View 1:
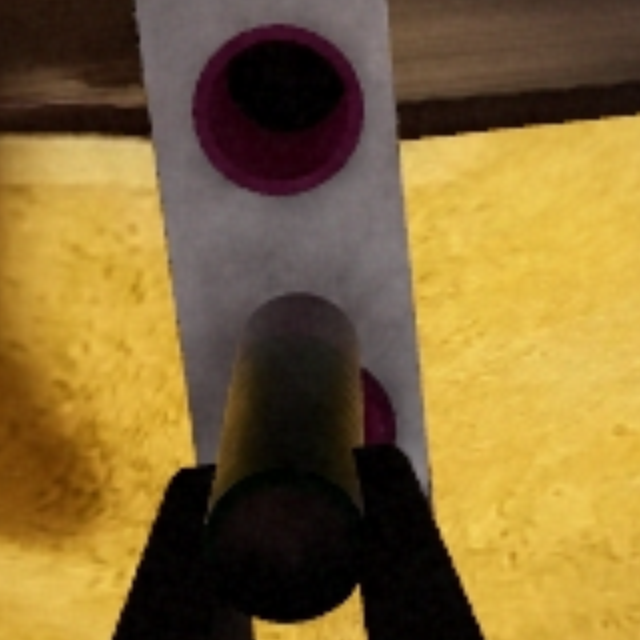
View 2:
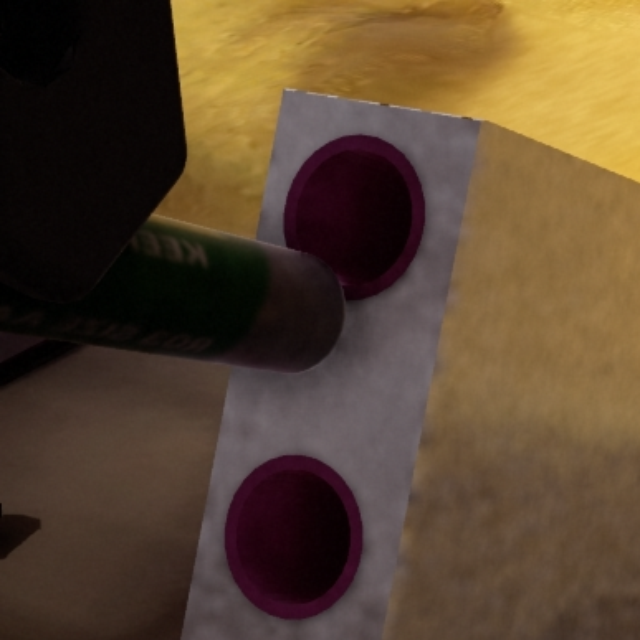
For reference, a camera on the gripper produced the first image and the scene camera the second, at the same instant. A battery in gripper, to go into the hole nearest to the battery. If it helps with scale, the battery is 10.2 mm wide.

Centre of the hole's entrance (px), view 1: (314, 430)
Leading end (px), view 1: (298, 348)
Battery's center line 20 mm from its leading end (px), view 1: (293, 427)
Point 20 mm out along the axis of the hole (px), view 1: (311, 511)
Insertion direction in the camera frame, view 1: [0.04, -0.29, 0.96]
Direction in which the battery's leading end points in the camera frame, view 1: [0.04, -0.31, 0.95]
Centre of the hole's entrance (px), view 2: (353, 217)
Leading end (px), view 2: (298, 314)
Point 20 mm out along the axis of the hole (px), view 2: (194, 174)
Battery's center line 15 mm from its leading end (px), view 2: (174, 289)
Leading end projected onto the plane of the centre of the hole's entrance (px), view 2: (336, 320)
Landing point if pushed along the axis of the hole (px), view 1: (300, 332)
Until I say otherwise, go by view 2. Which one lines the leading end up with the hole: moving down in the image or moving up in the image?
Up
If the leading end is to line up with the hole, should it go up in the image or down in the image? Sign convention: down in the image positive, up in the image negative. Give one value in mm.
-9.1
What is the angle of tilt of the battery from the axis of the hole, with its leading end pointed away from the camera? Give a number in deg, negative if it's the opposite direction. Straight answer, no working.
0.0
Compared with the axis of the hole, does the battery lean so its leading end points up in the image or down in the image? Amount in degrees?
0.9 deg down
